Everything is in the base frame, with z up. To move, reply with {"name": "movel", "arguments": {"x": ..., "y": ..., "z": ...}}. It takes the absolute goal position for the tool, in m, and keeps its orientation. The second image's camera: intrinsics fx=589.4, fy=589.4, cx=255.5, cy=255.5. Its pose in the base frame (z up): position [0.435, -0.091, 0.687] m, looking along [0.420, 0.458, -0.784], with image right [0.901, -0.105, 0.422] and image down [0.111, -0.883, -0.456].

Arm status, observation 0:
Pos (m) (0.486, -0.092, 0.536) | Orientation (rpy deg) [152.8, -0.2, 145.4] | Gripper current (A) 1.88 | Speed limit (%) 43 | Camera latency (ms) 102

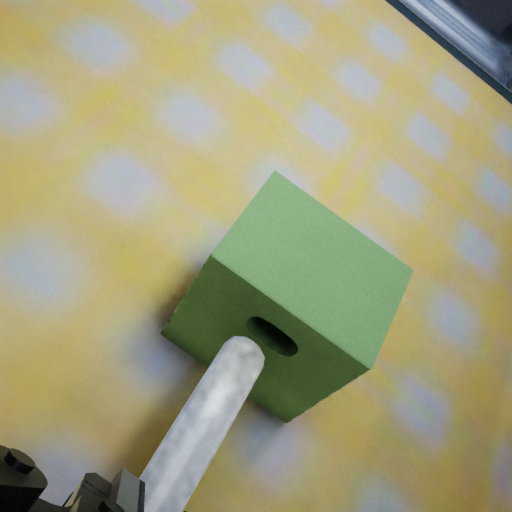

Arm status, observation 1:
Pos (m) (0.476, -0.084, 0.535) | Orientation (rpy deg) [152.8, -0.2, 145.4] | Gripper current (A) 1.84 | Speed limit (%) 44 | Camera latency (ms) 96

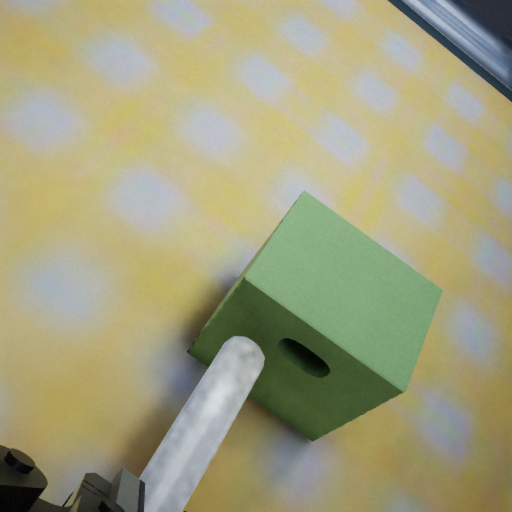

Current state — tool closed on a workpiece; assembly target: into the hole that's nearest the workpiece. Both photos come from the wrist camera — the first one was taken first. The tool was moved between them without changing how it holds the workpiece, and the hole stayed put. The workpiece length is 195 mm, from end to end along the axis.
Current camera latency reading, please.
96 ms
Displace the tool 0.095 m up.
{"name": "movel", "arguments": {"x": 0.476, "y": -0.084, "z": 0.630}}
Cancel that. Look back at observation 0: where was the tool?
(0.486, -0.092, 0.536)
